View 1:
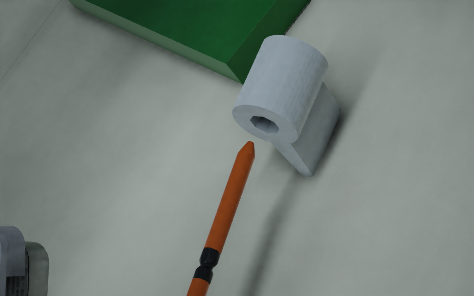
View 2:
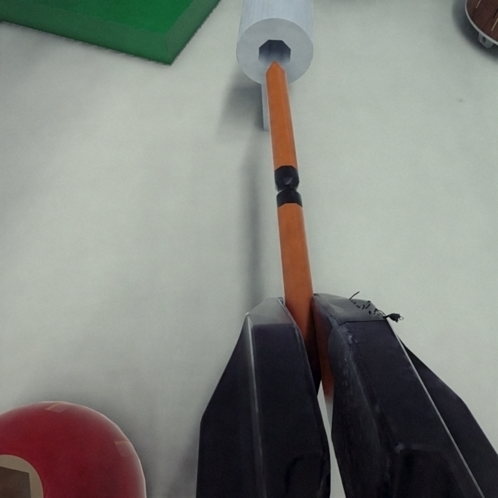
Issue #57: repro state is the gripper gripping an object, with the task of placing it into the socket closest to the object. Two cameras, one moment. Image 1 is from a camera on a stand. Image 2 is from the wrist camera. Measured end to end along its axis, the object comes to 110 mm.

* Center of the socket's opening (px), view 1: [264, 124]
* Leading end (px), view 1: [250, 142]
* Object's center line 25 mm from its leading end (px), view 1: [230, 198]
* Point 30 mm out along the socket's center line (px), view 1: [235, 191]
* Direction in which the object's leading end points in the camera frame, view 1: [0.30, -0.82, 0.48]
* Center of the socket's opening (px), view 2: [274, 54]
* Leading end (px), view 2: [274, 64]
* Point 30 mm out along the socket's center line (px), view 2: [270, 113]
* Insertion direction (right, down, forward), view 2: [0.07, -0.85, 0.52]
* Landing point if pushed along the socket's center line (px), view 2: [275, 45]
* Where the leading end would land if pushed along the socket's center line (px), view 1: [261, 119]
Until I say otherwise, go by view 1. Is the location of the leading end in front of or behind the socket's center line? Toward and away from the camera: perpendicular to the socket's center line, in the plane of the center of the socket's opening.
In front
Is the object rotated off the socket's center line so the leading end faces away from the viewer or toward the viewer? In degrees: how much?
Away, 5°
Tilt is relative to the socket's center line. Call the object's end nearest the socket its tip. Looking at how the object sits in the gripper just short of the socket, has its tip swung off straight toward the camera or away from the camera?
Its tip has swung 5° away from the camera.
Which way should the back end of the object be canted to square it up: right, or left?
It should be canted left.
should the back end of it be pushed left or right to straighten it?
left
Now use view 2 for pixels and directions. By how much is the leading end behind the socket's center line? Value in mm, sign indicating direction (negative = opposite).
-3.6
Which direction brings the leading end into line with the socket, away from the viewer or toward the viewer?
Away
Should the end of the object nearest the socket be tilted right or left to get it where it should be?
right
